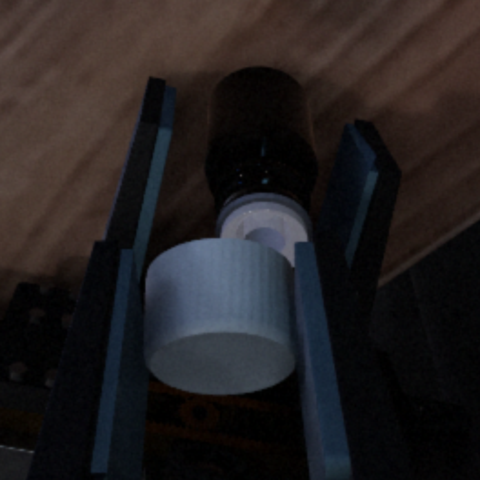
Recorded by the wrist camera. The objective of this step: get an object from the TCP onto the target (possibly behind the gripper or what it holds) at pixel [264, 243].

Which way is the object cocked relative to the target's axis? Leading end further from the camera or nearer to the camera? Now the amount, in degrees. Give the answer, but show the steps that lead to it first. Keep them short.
Leading end at (220, 278)
10 mm back along its center line: (221, 330)
If it were straight, that would be at (219, 321)
The difference has a component of 11.1 px further from the camera
At about 4.11 px/mm, that's 11.1 / 4.11 = 2.7 mm
Its back end leans asin(2.7 / 10) = 16° that way, so its leading end points nearer to the camera
Answer: Nearer, 16 degrees
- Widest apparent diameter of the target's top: 88 px
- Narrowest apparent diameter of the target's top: 66 px
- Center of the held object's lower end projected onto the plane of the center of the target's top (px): (221, 242)
